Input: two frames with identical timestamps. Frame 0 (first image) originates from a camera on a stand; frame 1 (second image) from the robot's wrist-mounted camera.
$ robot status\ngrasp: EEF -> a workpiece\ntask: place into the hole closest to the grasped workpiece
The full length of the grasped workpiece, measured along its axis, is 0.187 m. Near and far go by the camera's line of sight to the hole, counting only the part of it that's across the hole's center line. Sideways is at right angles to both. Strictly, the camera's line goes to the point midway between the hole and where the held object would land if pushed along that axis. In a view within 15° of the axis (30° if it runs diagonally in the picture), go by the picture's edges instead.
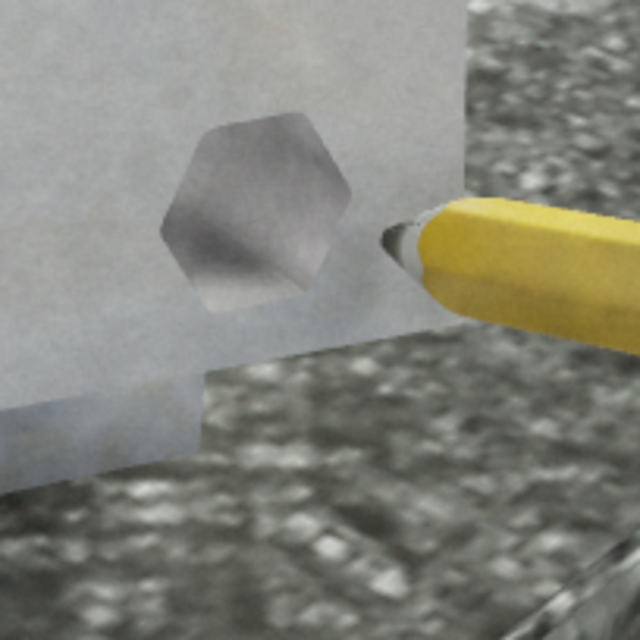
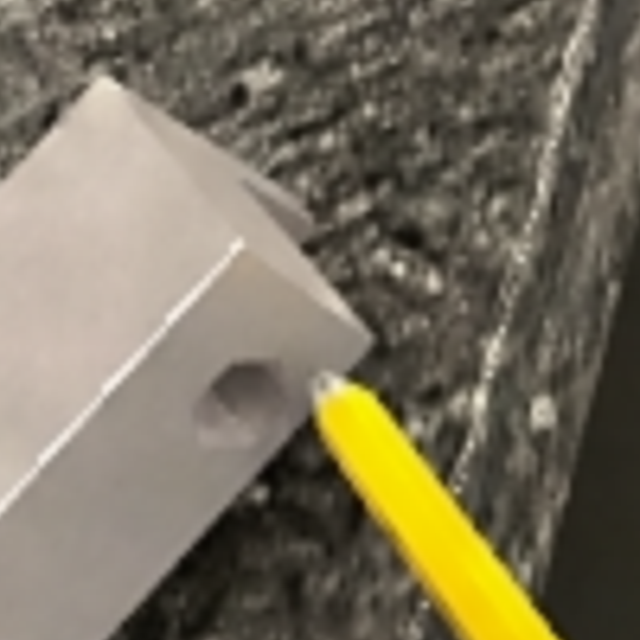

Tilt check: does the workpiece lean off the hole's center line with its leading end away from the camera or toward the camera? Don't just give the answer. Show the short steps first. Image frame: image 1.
Leading end at (391, 239)
30 mm back along its center line: (626, 285)
If it were straight, that would be at (627, 404)
The difference has a component of 61.4 px toward the camera
At about 13.82 px/mm, that's 61.4 / 13.82 = 4.4 mm
Its back end leans asin(4.4 / 30) = 8° that way, so its leading end points away from the camera
Answer: away
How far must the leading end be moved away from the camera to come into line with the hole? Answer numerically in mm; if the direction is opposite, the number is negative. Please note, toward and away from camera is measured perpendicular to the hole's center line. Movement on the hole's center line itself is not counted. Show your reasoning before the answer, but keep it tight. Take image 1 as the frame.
Image 1: leading end at (391, 239), hole at (256, 212)
Image 2: leading end at (312, 369), hole at (242, 404)
Let g be the gap along the axis, d the offset away from image 1's camera, and s the offset downward in image 1
s ≈ -3.5 mm
In image 1 it looks 7.9 mm out along the axis: 0.54 g + 0.84 d + 0.01 s = 7.9
In image 2 it looks 2.0 mm out along the axis: 0.77 g + 0.3 d + 0.57 s = 2.0
Solving: g = 2.0 mm, d = 8.2 mm
Answer: -8.2
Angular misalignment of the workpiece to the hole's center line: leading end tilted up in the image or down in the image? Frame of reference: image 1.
down
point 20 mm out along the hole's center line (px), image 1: (403, 318)
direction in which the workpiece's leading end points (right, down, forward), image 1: [-0.40, -0.07, 0.92]
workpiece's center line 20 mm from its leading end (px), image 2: (380, 462)
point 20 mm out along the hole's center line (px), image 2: (329, 520)
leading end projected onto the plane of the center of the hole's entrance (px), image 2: (303, 358)
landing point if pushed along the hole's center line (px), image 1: (376, 229)
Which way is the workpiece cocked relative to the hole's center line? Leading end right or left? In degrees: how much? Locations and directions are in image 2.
right, 2 deg
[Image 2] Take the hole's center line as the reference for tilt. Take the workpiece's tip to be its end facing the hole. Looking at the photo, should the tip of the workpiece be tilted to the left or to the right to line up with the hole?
To the left.
